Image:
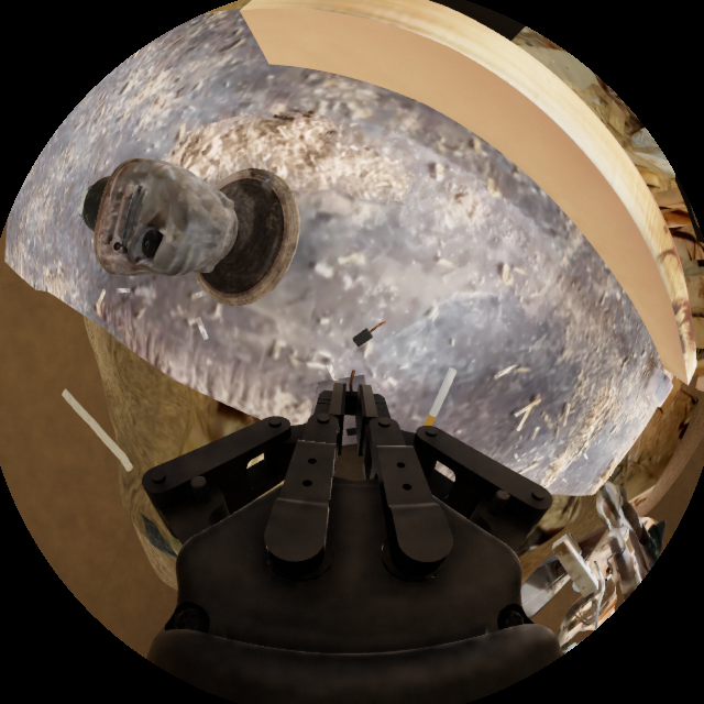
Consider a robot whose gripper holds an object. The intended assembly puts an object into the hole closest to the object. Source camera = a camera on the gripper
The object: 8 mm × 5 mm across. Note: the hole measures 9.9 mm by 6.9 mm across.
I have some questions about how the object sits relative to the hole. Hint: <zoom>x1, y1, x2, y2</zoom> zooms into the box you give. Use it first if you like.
<zoom>280, 340, 400, 460</zoom>
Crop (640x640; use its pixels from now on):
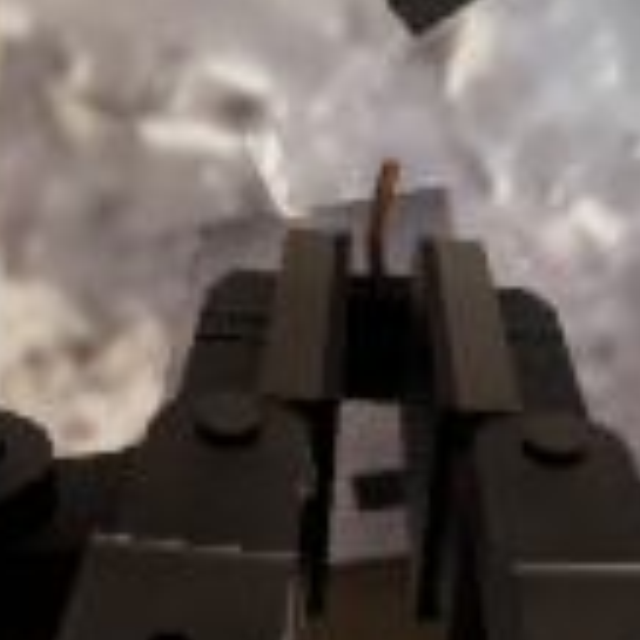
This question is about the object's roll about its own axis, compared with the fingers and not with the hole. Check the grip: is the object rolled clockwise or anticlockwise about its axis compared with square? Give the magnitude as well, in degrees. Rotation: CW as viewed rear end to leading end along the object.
Can't tell exactly from this view: probably between 6° clockwise and 25° anticlockwise. I'd look again from closer, or from another side.
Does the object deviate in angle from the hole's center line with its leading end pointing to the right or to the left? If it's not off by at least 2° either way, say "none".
left
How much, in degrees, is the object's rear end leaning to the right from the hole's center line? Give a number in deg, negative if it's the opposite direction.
15
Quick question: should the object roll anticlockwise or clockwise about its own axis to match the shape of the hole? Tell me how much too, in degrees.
Can't tell exactly from this view: somewhere between 14° clockwise and 17° anticlockwise. I'd look again from closer, or from another side.
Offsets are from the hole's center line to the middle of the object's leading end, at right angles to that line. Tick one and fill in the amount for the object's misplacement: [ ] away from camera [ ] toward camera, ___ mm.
Away from camera, 3.0 mm
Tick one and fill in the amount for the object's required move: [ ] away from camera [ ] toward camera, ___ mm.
Toward camera, 3.0 mm
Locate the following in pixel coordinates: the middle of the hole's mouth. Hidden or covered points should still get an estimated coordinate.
(390, 488)
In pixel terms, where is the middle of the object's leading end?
(369, 389)
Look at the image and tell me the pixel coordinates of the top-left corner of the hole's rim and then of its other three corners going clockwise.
(348, 475), (432, 463), (434, 502), (346, 514)
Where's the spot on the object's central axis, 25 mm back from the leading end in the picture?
(388, 196)
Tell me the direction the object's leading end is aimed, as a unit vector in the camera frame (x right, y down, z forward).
[-0.08, 0.90, 0.43]
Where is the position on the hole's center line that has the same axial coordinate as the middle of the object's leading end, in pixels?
(369, 405)
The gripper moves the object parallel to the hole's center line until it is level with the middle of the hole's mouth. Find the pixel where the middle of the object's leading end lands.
(390, 471)
